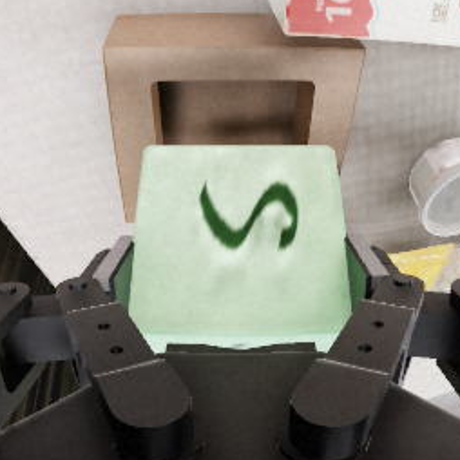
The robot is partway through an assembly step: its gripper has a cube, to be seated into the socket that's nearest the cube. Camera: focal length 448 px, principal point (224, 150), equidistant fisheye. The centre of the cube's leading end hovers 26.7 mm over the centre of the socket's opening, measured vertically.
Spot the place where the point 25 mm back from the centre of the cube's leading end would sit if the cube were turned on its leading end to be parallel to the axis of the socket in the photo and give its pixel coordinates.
(246, 231)
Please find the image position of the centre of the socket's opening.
(233, 146)
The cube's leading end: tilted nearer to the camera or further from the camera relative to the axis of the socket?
Nearer
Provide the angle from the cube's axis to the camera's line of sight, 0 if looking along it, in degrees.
61
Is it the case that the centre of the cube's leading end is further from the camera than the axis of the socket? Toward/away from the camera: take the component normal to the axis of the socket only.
Yes
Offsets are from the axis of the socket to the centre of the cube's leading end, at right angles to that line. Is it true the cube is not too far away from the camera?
No
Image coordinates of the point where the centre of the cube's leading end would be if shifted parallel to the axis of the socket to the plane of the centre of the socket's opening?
(234, 151)
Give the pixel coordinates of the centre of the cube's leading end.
(240, 188)
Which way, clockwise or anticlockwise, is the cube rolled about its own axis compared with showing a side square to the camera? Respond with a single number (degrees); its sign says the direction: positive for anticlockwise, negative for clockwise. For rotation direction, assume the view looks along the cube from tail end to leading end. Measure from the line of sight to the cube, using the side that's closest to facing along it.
-1
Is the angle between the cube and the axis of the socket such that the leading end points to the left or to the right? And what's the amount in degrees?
6 degrees right
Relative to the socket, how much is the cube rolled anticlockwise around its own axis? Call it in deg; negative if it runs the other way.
3
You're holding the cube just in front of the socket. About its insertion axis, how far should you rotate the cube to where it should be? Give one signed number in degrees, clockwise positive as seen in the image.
+3°
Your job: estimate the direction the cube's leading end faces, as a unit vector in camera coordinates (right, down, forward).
[0.01, -0.83, 0.56]
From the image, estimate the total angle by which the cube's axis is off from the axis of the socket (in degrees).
20
